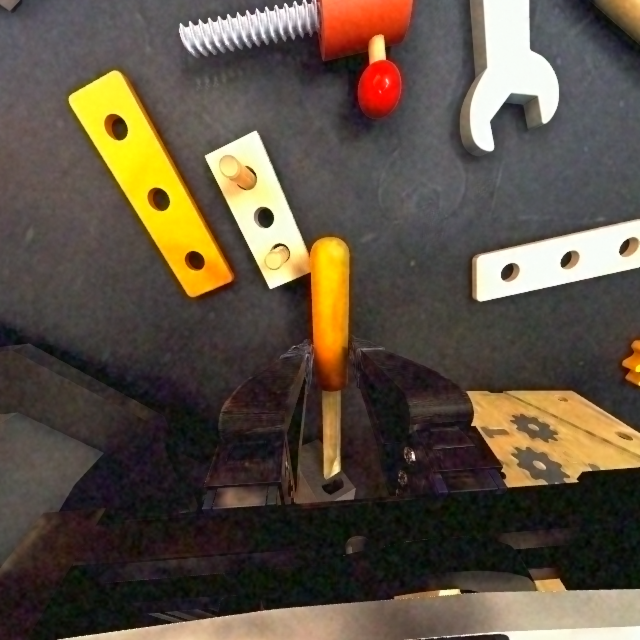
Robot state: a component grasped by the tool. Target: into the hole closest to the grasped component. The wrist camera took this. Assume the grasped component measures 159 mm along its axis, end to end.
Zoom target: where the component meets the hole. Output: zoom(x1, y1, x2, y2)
zoom(280, 410, 380, 510)
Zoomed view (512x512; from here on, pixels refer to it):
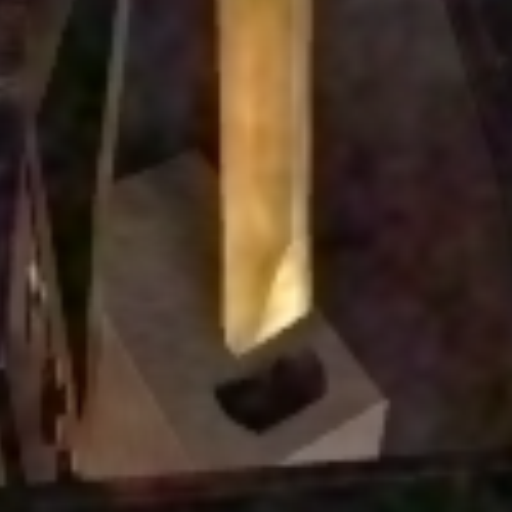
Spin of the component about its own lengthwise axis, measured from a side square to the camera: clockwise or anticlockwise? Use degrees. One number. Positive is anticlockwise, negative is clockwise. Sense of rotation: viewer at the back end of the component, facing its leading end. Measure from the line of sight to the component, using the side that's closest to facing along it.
35
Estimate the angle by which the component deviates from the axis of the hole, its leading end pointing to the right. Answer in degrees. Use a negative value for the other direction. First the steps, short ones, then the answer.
Leading end at (267, 328)
50 mm back along its center line: (264, 36)
If it were straight, that would be at (304, 35)
The difference has a component of 39.8 px to the left
At about 8.1 px/mm, that's 39.8 / 8.1 = 4.9 mm
Its back end leans asin(4.9 / 50) = 6° that way, so its leading end points to the right
Final answer: 6
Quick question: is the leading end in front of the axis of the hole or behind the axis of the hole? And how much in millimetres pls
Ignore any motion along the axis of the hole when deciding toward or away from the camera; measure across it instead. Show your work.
Leading end at (267, 328), hole at (269, 379)
Gap along the axis ≈ 0.8 mm
Pushed straight in, it lands at (266, 332)
Its miss has a component of 45.4 px away from the viewer
Scale that way ≈ 6.81 px/mm
Offset = 45.4 / 6.81 = 6.7 mm
Final answer: behind, 6.7 mm
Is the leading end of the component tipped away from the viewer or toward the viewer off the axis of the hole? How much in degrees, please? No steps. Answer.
away, 1°
